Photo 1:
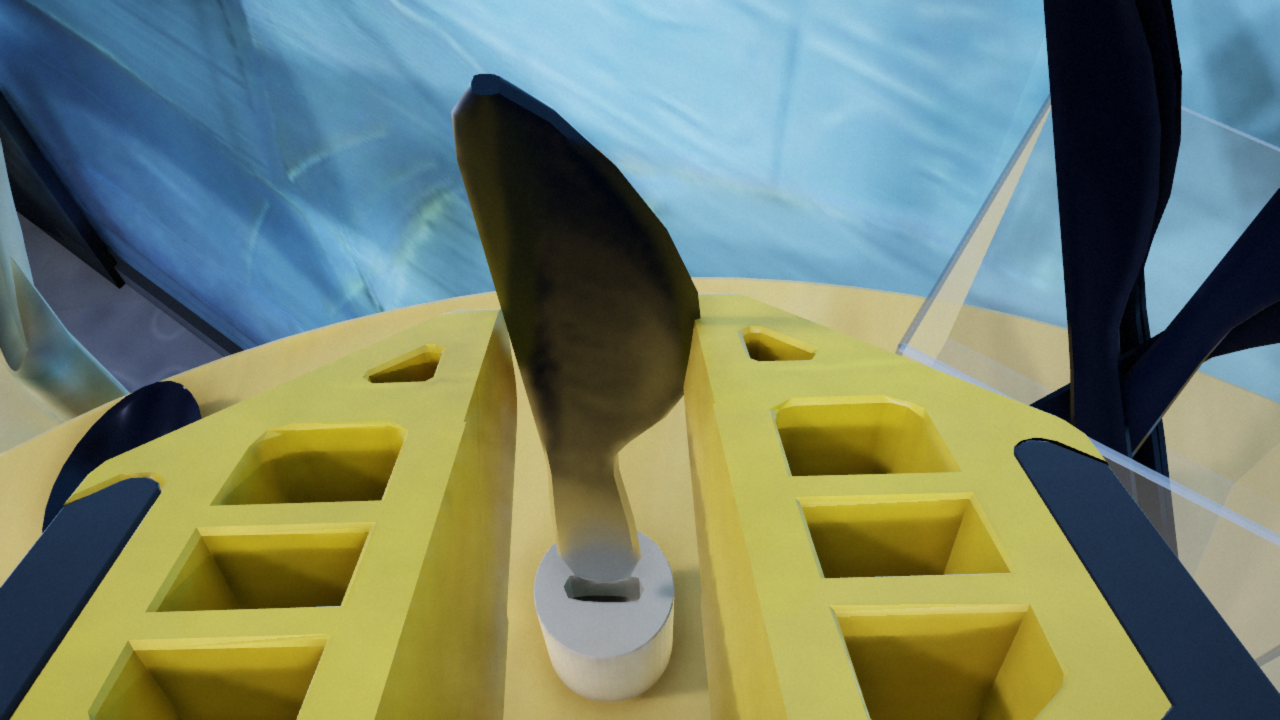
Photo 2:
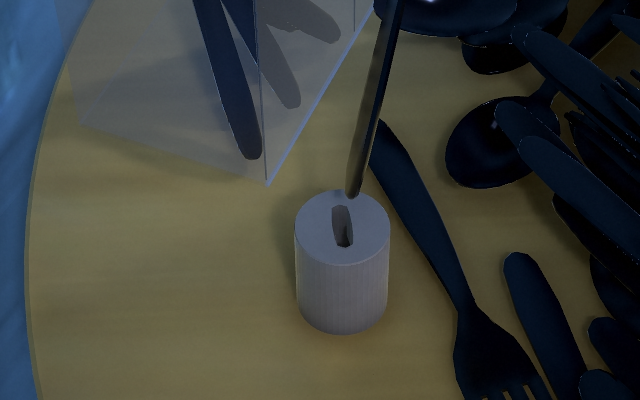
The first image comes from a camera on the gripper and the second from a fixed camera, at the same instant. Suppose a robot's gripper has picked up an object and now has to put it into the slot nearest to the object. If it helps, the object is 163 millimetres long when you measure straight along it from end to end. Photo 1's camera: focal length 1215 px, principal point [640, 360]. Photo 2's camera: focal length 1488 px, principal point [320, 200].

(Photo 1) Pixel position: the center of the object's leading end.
[602, 575]
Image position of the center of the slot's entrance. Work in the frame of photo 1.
[603, 588]
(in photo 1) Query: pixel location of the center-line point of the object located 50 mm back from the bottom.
[600, 516]
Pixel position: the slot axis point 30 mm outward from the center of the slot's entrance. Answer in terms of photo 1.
[597, 532]
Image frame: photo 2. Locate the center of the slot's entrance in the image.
[342, 225]
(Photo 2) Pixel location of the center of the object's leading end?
[349, 193]
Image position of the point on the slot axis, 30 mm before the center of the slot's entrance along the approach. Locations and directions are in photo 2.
[342, 157]
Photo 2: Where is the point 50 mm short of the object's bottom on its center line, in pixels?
[380, 60]
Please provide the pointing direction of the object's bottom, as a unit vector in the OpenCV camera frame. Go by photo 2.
[-0.14, 0.66, 0.73]
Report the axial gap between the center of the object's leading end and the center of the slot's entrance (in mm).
13.9 mm
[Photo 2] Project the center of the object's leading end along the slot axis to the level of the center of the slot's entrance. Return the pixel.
[349, 223]
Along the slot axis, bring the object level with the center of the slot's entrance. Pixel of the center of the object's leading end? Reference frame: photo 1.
[605, 598]
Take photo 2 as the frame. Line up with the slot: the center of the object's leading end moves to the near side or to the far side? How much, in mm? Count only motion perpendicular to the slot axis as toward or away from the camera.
Near side, 0.7 mm
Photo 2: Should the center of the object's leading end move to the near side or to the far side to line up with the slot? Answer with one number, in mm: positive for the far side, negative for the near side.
-0.7
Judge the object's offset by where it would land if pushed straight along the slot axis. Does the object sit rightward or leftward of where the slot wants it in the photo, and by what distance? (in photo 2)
Rightward, 2.0 mm
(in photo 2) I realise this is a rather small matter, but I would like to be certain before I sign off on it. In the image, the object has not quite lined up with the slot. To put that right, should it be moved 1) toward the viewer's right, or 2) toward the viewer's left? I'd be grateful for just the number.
2
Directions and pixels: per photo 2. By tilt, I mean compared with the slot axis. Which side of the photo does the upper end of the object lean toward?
The right.
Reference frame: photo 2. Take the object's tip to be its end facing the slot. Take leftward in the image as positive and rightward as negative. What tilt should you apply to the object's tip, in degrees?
-8.6°
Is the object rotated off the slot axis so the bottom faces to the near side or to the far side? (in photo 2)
Near side
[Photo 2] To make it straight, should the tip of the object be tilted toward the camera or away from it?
The tip should be tilted 3.5° away from the camera.
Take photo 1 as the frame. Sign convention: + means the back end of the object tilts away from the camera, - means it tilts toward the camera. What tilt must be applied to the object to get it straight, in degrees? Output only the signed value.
+9.3
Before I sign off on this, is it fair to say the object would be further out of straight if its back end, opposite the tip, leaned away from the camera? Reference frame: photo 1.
No
